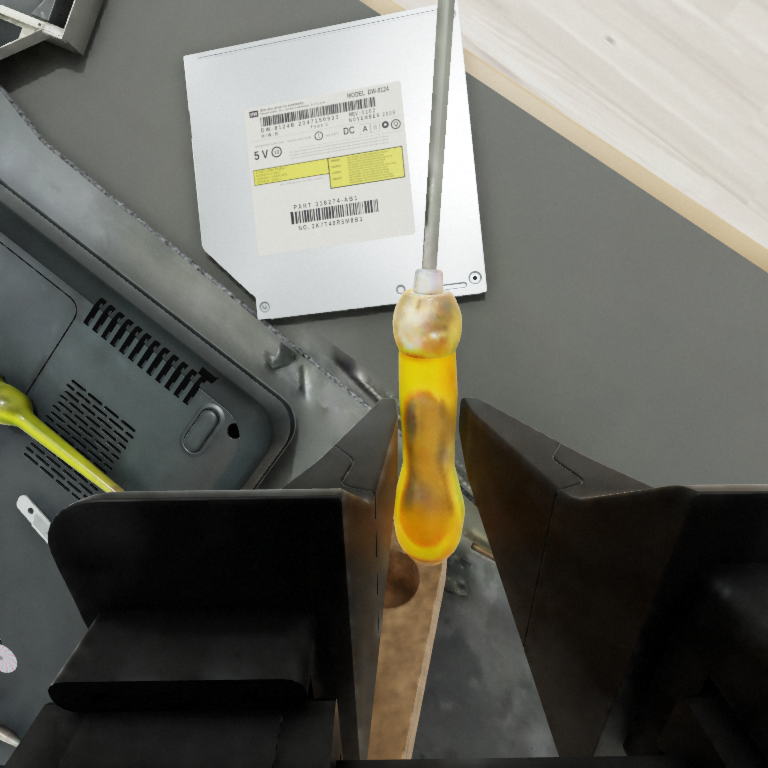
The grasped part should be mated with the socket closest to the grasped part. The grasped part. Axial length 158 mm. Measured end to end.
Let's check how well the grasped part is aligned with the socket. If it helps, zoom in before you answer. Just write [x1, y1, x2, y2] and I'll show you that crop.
[240, 308, 700, 768]
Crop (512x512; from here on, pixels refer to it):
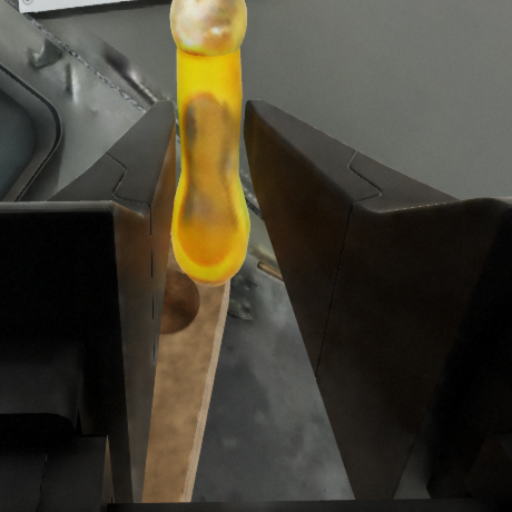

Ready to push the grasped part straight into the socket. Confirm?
No. Tilt the grasped part's rear end 8° towards the camera, pivoting on its leading end. Shift the grasped part 13.6 mm left and 4.7 mm away from the camera. Then guide it straight in.
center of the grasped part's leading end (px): (209, 271)
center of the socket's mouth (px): (163, 298)
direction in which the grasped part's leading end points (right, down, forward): [0.03, 0.93, 0.38]
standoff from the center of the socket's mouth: 19.8 mm
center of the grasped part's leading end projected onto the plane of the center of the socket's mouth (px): (207, 313)
